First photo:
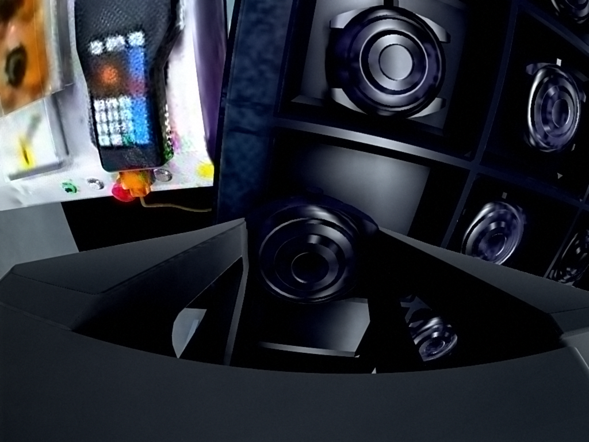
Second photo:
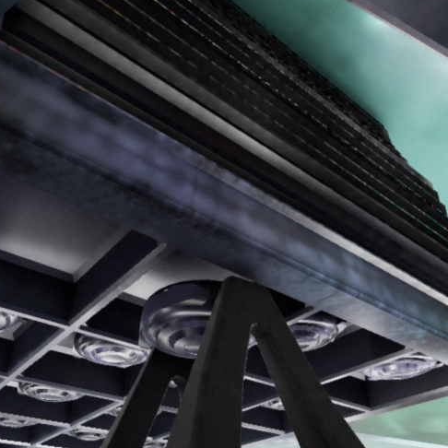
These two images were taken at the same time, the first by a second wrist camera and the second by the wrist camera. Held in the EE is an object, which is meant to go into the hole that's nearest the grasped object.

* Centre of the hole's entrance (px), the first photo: (357, 230)
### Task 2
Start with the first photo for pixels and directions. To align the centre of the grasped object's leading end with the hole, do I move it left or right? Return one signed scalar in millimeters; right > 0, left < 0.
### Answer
17.2
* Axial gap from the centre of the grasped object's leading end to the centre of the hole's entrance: 4.1 mm
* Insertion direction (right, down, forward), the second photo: [0.00, -0.68, 0.73]
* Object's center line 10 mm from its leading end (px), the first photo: (309, 263)
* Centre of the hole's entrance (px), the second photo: (191, 318)
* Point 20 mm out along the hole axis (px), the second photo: (189, 377)
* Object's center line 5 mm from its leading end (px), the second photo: (203, 323)
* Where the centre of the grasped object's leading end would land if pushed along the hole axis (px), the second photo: (203, 297)
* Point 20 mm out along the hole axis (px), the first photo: (367, 264)
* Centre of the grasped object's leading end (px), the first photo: (309, 245)
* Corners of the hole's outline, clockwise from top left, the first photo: (272, 127), (469, 170), (412, 302), (251, 282)
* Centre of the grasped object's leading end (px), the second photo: (203, 308)
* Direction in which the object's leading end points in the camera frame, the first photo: [0.04, -0.47, 0.88]
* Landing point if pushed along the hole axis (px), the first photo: (309, 239)
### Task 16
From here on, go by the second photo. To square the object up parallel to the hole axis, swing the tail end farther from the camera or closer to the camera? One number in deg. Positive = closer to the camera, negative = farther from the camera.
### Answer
-1
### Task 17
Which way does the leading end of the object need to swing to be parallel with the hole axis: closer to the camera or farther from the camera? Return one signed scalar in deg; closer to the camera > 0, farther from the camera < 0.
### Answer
1
